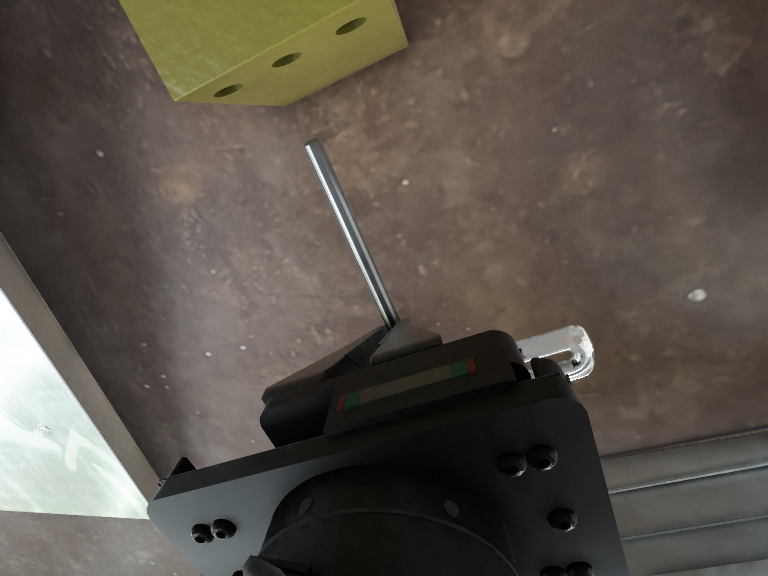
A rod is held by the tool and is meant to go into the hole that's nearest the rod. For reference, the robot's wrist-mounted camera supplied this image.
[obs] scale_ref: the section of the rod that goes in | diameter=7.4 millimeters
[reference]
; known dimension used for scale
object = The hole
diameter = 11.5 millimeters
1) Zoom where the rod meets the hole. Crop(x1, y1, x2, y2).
crop(170, 0, 360, 190)
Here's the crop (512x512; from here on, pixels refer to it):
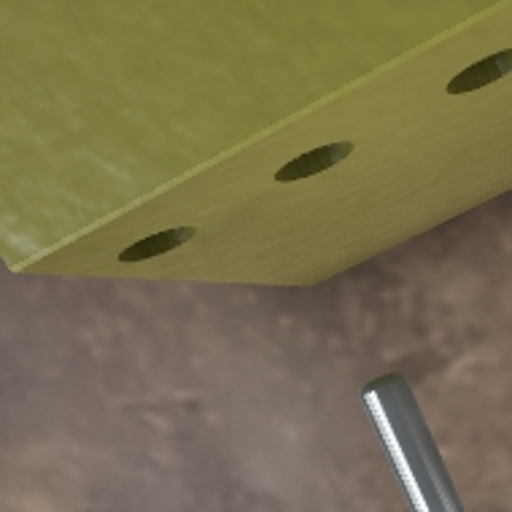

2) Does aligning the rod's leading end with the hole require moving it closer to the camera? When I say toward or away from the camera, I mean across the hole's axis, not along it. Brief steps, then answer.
Leading end at [378, 378], hole at [314, 162]
Gap along the axis ≈ 26.8 mm
Pushed straight in, it lands at [290, 177]
Its miss has a component of 4.9 px farther from the camera
Scale that way ≈ 1.99 px/mm
Offset = 4.9 / 1.99 = 2.5 mm
So: Yes

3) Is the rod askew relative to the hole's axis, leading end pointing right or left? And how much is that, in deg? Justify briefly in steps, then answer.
Leading end at [378, 378]
10 mm back along its center line: [409, 446]
If it were straight, that would be at [408, 446]
The difference has a component of 0.9 px right
At about 6.86 px/mm, that's 0.9 / 6.86 = 0.1 mm
Its tail end leans asin(0.1 / 10) = 1° that way, so its leading end points left
So: 1° left

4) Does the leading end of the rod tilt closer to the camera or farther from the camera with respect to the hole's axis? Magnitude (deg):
0°

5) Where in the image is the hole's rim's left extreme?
[274, 179]

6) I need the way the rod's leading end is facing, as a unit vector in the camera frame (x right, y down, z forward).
[-0.38, -0.86, -0.35]

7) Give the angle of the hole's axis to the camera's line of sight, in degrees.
77

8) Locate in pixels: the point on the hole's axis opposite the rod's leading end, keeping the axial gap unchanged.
[402, 366]
